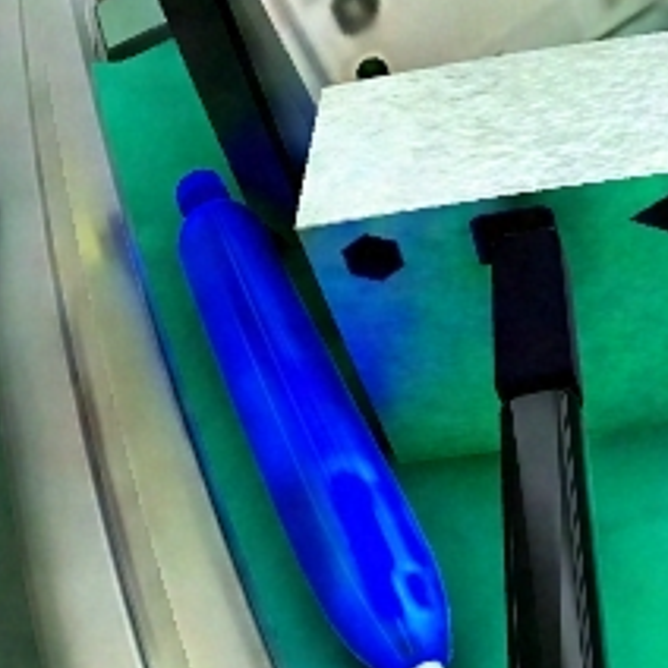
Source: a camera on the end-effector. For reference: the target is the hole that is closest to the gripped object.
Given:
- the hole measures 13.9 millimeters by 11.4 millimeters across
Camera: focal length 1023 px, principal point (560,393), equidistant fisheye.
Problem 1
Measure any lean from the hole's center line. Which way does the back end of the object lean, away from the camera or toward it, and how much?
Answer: Toward the camera, 3.2 degrees.

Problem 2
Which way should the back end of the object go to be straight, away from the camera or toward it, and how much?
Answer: Away from the camera, 3.2 degrees.

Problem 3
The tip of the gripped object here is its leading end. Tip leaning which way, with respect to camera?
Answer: Away from the camera.

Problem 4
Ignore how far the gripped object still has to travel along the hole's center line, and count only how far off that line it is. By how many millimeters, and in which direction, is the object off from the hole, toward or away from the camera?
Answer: 2.2 mm toward the camera

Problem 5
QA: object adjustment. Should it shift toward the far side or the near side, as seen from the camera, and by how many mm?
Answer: Far side, 2.2 mm

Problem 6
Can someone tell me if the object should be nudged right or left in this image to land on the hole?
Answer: It should be nudged left.
